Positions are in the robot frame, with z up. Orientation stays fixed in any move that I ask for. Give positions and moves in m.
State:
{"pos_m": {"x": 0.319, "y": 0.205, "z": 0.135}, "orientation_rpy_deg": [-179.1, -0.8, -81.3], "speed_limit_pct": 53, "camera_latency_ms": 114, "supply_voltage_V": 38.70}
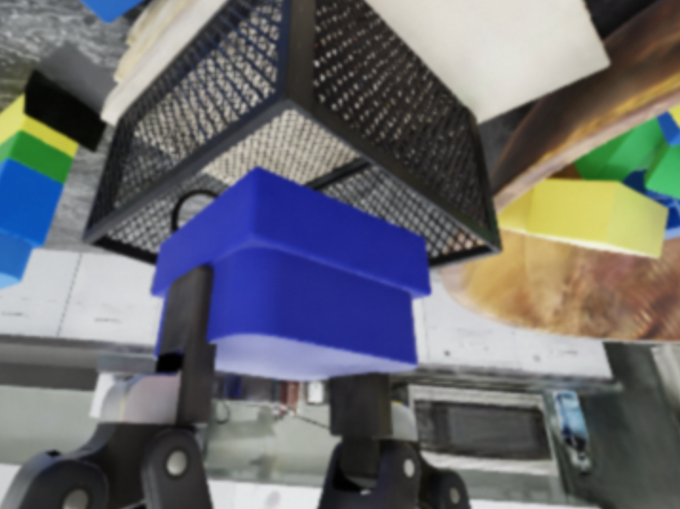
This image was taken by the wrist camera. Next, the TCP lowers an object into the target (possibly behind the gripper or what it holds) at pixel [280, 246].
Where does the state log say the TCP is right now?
{"x": 0.319, "y": 0.205, "z": 0.135}
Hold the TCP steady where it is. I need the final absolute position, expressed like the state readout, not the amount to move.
{"x": 0.319, "y": 0.205, "z": 0.135}
